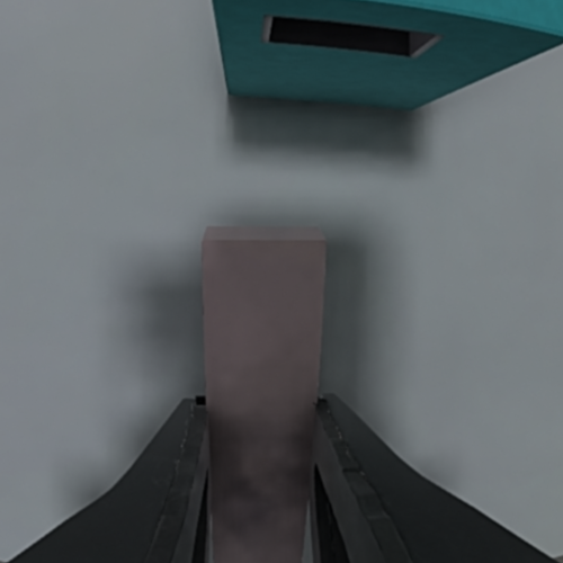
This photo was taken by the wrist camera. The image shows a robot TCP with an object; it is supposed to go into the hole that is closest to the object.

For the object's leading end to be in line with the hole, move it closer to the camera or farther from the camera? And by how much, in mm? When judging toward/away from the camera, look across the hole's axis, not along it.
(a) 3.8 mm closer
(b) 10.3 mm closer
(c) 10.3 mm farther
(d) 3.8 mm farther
b
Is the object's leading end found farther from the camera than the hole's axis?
Yes
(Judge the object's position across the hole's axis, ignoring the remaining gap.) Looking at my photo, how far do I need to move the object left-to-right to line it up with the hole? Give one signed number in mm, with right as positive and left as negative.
+11.4 mm
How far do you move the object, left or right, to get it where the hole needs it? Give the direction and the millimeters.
11.4 mm right
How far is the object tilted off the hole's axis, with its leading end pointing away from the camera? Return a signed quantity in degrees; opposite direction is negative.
-10
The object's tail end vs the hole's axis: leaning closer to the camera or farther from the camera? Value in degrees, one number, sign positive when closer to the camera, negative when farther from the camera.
-10
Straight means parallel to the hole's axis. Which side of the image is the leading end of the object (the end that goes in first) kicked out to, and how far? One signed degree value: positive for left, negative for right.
2°
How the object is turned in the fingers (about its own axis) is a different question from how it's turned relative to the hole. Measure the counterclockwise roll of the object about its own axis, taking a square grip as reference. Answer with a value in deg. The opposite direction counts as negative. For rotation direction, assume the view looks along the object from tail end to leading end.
1
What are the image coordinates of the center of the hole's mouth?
[348, 37]
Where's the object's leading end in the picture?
[263, 232]
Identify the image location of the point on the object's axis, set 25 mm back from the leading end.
[261, 367]
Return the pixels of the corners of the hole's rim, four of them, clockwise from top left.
[272, 16], [436, 35], [409, 56], [268, 41]
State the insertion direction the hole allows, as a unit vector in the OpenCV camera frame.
[0.06, -1.00, -0.06]
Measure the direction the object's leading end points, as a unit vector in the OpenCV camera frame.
[0.00, -0.98, -0.22]
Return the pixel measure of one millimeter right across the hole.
6.8
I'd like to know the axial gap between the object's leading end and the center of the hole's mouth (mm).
30.4
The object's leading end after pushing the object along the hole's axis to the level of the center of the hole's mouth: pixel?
[274, 51]
